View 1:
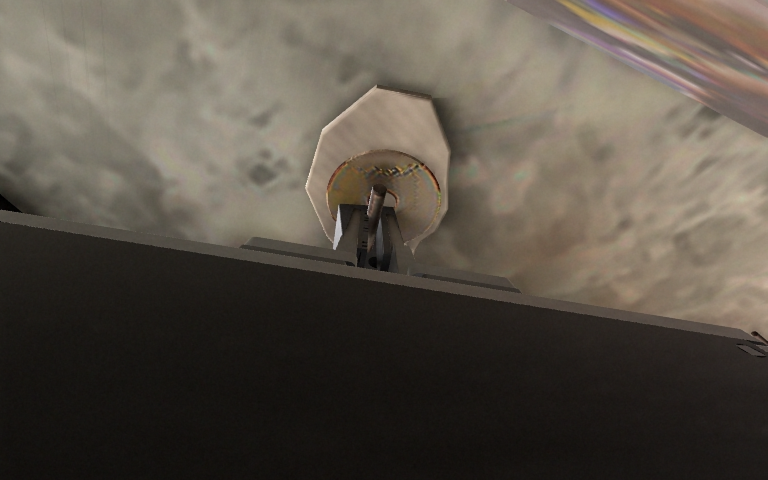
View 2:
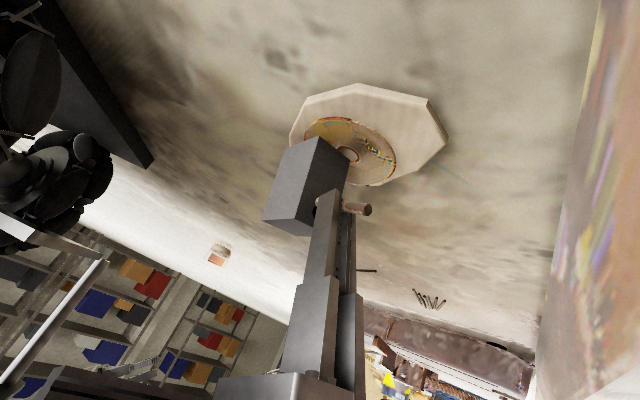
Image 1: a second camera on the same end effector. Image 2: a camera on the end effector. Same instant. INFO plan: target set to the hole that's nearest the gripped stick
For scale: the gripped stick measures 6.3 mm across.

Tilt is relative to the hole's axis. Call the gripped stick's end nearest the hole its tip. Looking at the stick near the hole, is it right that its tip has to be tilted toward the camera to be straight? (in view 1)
Yes
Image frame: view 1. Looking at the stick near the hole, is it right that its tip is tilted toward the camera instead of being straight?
No
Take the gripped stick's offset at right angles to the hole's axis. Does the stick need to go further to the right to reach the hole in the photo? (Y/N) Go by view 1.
Y
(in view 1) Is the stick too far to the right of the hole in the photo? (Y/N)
N
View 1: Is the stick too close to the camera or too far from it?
Too far
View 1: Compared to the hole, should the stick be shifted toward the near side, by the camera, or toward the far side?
Toward the near side, 2.9 mm.
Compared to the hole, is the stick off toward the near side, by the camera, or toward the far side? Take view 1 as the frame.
Toward the far side, 2.9 mm.
